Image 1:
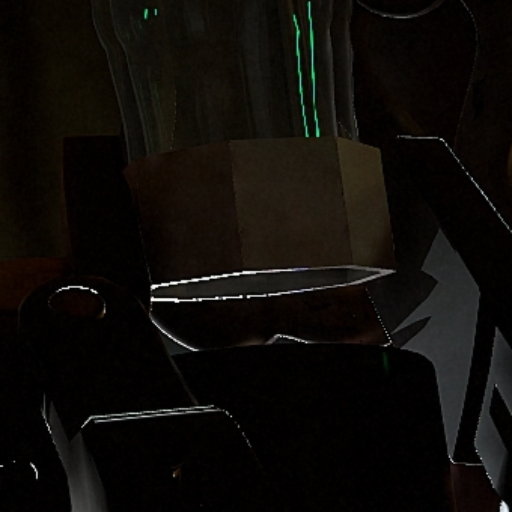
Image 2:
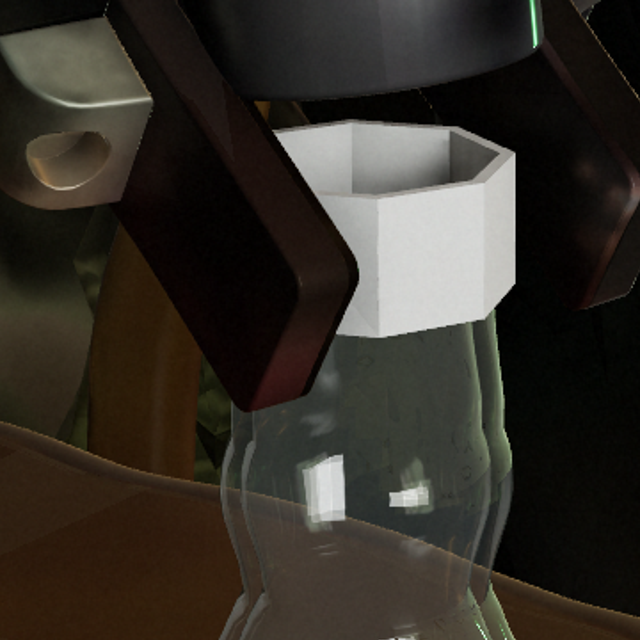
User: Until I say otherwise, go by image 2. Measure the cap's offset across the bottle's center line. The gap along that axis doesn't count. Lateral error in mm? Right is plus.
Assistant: 1 mm
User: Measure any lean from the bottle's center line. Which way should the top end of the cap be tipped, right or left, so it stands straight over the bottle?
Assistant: It should be tipped right.
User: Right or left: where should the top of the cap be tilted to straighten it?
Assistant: right
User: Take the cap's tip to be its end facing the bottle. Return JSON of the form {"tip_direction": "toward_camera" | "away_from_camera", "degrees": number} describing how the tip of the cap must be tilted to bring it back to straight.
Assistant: {"tip_direction": "away_from_camera", "degrees": 4}
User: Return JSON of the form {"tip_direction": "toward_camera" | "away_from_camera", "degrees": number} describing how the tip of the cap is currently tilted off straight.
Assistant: {"tip_direction": "toward_camera", "degrees": 4}
